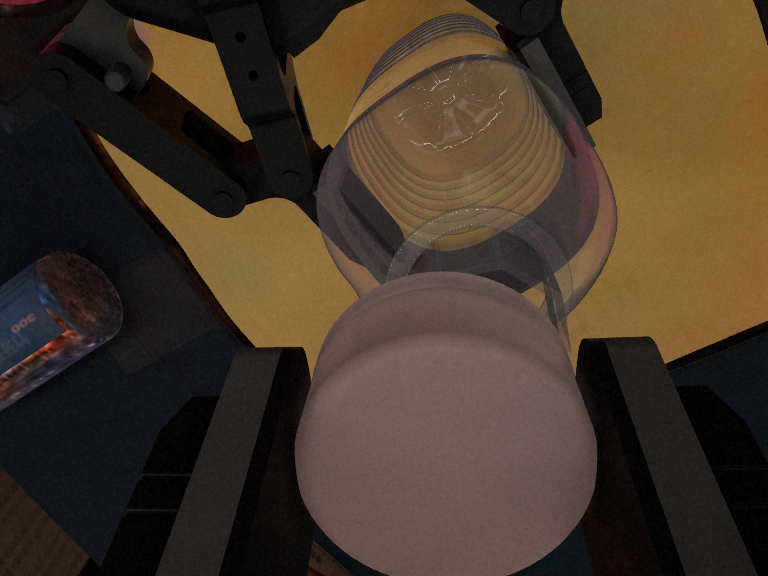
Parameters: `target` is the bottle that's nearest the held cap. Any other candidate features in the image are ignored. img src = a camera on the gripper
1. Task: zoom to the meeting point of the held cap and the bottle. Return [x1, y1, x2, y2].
[180, 120, 590, 530]
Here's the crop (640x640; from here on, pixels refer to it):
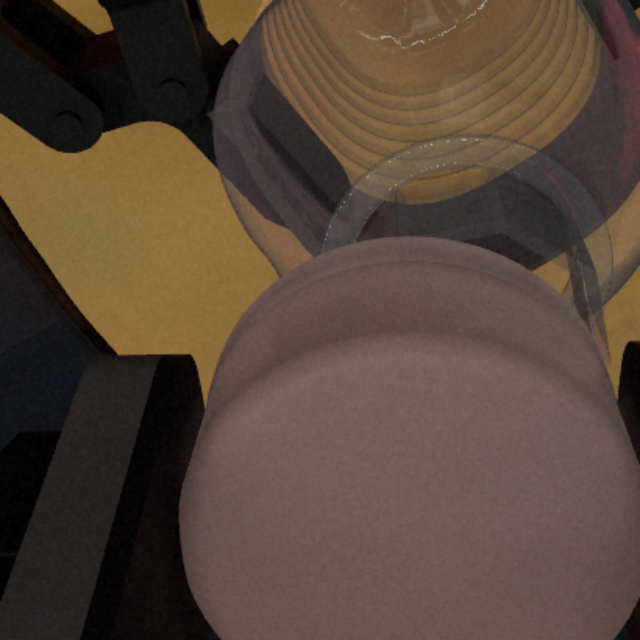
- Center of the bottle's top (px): (476, 344)
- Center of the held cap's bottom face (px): (408, 420)
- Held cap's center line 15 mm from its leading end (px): (411, 537)
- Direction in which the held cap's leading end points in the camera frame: [0.06, -0.39, 0.92]
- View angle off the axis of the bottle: 29.5°
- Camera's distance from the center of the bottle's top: 10.5 cm
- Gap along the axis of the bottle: 19 mm
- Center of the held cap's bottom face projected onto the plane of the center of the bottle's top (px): (405, 313)
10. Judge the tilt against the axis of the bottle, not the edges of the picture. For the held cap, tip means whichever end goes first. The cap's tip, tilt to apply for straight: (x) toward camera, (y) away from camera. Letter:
x
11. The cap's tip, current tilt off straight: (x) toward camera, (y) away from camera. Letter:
y
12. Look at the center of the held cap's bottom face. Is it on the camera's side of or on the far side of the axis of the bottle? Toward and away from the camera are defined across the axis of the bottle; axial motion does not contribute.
Camera's side
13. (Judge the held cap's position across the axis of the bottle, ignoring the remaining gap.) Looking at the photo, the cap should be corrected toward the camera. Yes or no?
No
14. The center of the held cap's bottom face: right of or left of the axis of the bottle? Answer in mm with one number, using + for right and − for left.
-6
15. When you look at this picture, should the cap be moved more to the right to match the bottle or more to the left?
right
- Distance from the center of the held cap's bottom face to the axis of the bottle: 8 mm
